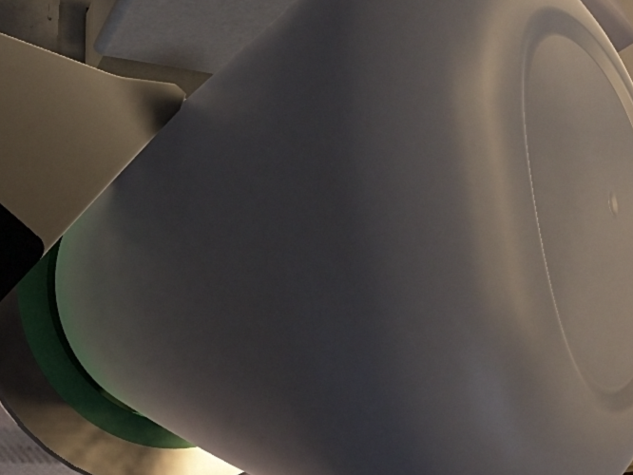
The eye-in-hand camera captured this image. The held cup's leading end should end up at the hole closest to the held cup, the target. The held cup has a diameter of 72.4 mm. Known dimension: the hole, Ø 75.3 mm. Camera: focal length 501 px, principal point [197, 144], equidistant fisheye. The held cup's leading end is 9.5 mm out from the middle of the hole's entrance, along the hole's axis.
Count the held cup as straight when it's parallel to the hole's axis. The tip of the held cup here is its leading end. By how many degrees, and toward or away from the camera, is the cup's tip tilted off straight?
5 degrees, away from the camera.
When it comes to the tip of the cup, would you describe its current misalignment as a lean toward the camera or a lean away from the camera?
Away
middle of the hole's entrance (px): [182, 286]
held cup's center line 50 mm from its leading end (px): [309, 267]
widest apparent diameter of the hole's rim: 265 px
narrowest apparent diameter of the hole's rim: 241 px
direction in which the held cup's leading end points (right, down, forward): [-0.40, 0.29, 0.87]
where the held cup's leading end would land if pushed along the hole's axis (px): [180, 287]
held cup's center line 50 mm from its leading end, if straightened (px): [319, 233]
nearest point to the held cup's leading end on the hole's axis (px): [198, 280]
